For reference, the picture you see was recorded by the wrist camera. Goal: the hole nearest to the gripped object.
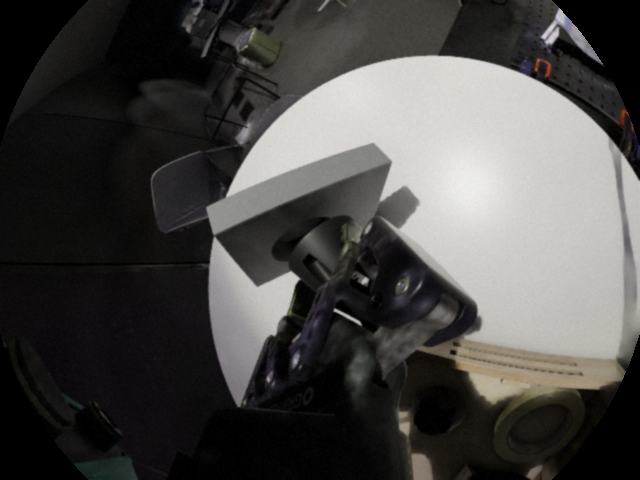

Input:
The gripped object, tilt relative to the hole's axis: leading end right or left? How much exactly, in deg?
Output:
8° left
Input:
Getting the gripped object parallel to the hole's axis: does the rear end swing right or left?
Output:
Left
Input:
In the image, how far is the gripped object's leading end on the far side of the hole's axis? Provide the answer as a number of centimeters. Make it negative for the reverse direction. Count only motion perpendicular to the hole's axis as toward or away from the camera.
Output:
-2.2
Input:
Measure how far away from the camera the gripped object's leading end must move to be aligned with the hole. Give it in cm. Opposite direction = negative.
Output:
2.2
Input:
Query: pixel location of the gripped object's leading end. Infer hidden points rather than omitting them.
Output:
[322, 245]
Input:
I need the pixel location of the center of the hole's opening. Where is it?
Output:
[304, 241]
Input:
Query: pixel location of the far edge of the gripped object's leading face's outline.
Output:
[328, 258]
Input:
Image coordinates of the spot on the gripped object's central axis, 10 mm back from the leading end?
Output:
[330, 255]
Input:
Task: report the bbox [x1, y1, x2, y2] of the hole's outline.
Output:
[271, 217, 335, 261]
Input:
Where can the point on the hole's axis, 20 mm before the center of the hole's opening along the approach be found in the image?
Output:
[314, 258]
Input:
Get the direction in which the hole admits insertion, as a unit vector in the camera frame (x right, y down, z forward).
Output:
[-0.47, -0.78, 0.41]
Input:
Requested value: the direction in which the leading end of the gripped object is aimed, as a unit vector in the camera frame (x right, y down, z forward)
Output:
[-0.58, -0.69, 0.42]
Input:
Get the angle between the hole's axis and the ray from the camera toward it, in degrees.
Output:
64
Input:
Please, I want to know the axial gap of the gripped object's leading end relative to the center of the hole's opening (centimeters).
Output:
2.3
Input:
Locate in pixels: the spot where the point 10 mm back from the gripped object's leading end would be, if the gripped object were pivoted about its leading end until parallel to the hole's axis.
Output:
[328, 256]
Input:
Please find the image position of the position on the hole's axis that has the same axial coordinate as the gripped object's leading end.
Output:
[315, 261]
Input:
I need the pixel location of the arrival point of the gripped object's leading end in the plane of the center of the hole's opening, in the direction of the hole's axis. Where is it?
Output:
[309, 224]
